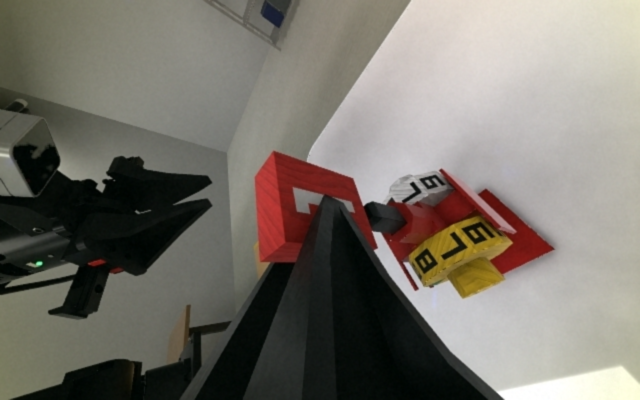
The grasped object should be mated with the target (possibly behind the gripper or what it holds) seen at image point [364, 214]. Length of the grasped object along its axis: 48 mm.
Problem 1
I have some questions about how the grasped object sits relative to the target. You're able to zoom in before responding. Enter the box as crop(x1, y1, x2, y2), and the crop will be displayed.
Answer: crop(280, 130, 420, 270)
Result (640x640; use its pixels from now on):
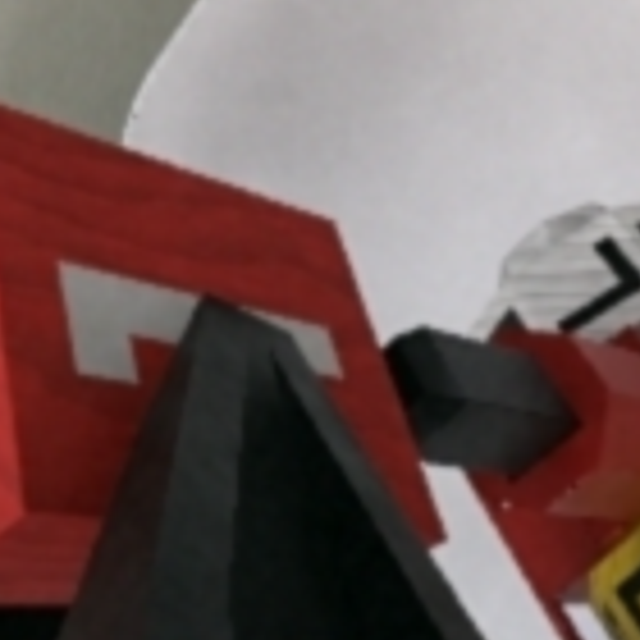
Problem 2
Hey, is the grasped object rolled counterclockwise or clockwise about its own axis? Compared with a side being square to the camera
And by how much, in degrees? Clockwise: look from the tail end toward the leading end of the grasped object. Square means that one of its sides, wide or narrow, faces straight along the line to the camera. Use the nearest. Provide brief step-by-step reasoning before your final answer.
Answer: Across its leading end, its midline runs from (283, 263) to (380, 574)
Square to the camera, that would run from (356, 234) to (298, 579)
So it's rolled about 35° counterclockwise
Answer: 35° counterclockwise
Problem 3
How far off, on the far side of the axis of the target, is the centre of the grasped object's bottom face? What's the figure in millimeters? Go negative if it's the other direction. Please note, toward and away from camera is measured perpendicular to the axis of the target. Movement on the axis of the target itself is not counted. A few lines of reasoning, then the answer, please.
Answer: Leading end at (327, 404), target at (385, 386)
Gap along the axis ≈ 7.2 mm
Pushed straight on, it lands at (369, 412)
Its miss has a component of 11.3 px away from the camera
Scale that way ≈ 6.49 px/mm
Offset = 11.3 / 6.49 = 1.7 mm
Answer: 1.7
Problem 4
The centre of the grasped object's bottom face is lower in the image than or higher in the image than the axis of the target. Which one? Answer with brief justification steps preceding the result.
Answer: Leading end at (327, 404), target at (385, 386)
Gap along the axis ≈ 7.2 mm
Pushed straight on, it lands at (369, 412)
Its miss has a component of 28.1 px down in the image
Scale that way ≈ 8.45 px/mm
Offset = 28.1 / 8.45 = 3.3 mm
Answer: Lower
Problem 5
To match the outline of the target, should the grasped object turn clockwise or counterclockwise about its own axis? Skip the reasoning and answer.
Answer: Counterclockwise
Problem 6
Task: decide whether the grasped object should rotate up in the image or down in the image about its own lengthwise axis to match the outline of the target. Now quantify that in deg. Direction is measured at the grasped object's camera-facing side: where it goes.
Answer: 6° up
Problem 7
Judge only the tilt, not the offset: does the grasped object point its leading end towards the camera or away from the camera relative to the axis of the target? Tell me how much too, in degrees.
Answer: 1° away
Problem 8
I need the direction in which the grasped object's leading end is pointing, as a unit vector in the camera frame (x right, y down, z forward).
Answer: [0.77, 0.18, 0.61]
